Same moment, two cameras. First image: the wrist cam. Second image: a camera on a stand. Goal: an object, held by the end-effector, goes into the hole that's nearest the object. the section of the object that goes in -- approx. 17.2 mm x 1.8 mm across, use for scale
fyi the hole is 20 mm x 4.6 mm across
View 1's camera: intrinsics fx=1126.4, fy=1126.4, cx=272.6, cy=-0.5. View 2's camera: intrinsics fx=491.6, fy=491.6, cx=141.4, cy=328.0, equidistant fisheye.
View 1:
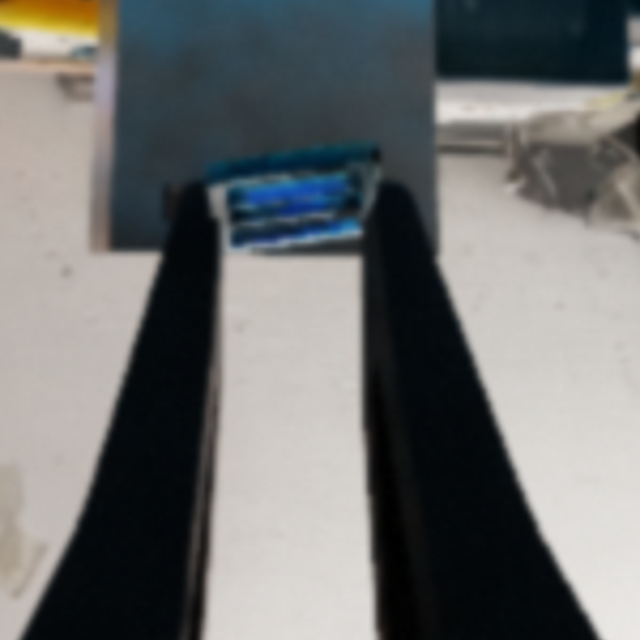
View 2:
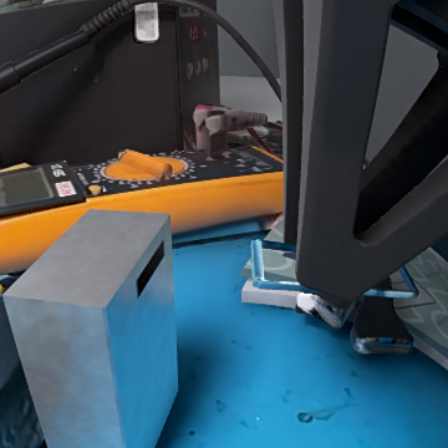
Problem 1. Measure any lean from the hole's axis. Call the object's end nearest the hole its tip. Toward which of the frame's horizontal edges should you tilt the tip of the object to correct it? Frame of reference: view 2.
Toward the bottom edge

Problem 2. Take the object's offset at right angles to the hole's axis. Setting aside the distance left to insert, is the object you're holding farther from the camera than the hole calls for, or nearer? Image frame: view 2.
Nearer

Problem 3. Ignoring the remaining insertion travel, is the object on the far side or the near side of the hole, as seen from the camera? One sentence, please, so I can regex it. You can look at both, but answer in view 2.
It is on the near side.

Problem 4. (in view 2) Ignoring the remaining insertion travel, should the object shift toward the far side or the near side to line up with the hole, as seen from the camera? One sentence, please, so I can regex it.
It should shift toward the far side.

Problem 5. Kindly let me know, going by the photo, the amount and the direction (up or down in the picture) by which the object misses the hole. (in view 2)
Up, 3.8 mm

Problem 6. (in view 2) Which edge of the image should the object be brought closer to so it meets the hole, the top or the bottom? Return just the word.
bottom

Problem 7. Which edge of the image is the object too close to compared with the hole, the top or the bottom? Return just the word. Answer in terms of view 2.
top

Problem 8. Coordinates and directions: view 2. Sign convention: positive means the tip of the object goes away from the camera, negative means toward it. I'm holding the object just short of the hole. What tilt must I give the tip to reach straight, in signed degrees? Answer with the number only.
13
